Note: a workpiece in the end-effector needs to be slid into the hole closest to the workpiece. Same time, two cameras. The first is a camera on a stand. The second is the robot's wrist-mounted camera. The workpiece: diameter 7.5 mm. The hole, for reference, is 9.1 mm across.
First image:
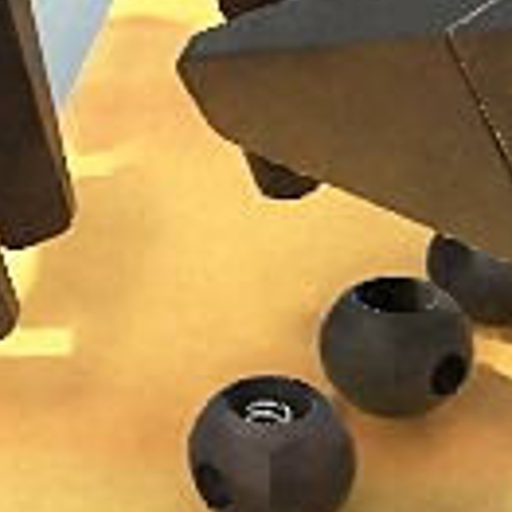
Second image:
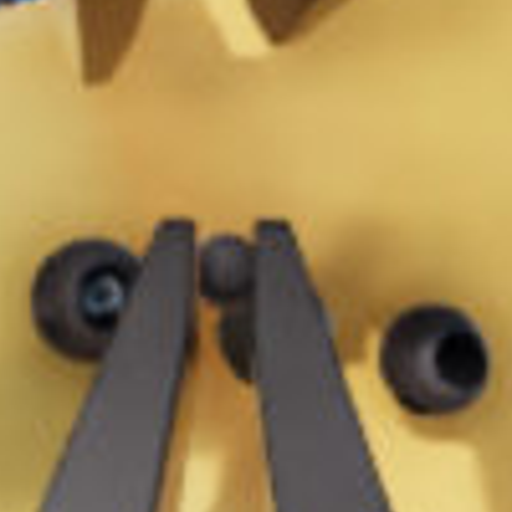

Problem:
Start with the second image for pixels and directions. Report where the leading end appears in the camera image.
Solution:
[229, 283]

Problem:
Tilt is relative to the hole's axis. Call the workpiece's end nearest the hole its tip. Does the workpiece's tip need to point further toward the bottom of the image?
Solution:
No

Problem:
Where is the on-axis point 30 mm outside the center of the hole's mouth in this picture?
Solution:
[187, 281]

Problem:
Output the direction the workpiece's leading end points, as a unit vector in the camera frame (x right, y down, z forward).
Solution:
[0.02, 0.36, 0.93]

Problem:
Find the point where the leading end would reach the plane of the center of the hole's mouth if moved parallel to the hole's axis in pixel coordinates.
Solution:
[166, 294]

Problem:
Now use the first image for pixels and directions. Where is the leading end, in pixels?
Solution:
[293, 177]

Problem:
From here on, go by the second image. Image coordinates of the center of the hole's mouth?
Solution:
[108, 296]

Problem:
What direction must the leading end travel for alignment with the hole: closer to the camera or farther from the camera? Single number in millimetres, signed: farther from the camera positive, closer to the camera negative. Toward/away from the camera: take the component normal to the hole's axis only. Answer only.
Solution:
-9

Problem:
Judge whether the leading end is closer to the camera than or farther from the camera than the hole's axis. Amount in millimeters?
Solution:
farther, 9 mm

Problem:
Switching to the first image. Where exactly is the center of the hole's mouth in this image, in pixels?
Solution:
[269, 399]

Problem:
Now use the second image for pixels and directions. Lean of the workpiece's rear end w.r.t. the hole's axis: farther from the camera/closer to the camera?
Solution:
closer

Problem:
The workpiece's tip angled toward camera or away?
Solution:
away

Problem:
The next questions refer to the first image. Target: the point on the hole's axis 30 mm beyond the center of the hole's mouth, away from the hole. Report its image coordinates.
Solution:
[264, 138]

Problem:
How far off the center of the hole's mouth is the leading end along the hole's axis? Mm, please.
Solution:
22 mm

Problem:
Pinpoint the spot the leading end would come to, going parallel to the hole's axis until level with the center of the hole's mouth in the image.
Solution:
[295, 362]
